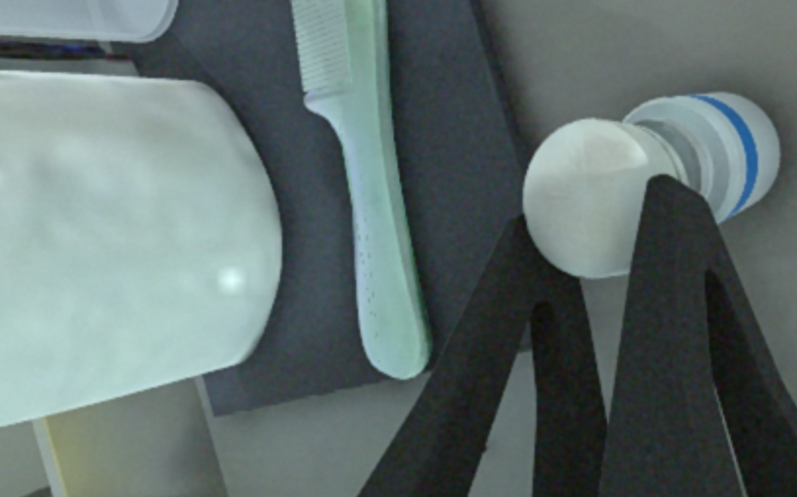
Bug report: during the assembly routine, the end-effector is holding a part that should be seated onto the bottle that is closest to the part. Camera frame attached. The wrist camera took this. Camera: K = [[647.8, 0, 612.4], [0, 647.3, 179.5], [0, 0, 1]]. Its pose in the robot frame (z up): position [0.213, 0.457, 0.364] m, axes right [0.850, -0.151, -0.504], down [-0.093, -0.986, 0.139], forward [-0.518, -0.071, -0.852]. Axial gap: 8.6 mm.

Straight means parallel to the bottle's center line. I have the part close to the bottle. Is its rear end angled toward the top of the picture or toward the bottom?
Top
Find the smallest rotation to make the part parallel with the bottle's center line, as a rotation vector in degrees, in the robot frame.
[10, -2, 0]
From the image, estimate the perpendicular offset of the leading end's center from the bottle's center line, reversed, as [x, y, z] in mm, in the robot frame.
[2.3, 3.1, 0.0]
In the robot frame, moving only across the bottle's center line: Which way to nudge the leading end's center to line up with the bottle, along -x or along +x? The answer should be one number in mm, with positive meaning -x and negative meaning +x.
-2
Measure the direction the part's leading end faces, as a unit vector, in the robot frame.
[-0.03, -0.17, -0.99]
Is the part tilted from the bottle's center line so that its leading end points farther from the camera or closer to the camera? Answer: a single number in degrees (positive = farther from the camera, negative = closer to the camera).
3.2
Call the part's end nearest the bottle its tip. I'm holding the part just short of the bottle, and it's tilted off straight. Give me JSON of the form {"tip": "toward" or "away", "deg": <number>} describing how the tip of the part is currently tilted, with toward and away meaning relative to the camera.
{"tip": "away", "deg": 3.2}
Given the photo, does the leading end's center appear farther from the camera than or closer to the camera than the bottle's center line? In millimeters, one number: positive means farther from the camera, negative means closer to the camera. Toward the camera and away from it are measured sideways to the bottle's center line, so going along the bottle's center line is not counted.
3
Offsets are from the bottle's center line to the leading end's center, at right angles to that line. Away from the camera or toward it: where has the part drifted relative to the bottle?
Away from it
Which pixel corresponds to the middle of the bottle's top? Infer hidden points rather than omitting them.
[650, 174]
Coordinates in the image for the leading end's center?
[620, 198]
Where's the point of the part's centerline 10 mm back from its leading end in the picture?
[591, 198]
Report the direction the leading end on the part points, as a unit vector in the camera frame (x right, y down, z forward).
[0.50, 0.03, 0.87]
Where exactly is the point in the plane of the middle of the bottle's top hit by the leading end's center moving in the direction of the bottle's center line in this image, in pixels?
[642, 191]
